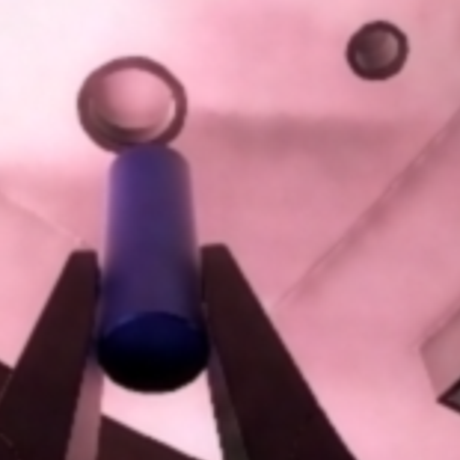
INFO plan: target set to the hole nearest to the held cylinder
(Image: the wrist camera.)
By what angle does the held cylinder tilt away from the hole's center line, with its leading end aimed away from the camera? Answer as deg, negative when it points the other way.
+0.8
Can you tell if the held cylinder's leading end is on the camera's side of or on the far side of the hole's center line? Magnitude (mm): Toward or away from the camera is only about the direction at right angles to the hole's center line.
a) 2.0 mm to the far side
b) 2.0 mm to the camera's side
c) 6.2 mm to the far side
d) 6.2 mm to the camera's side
c
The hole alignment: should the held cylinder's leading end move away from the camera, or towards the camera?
towards
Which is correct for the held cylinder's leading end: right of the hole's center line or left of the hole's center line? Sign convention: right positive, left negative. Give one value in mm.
+3.6
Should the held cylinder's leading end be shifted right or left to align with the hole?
left
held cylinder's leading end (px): [149, 179]
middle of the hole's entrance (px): [132, 108]
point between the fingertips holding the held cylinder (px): [140, 265]
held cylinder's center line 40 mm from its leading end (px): [151, 314]
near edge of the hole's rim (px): [132, 68]
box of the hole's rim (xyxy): [89, 69, 175, 145]
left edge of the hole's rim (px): [88, 107]
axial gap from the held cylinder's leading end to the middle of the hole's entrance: 16.8 mm
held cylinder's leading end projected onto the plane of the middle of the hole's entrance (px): [149, 135]
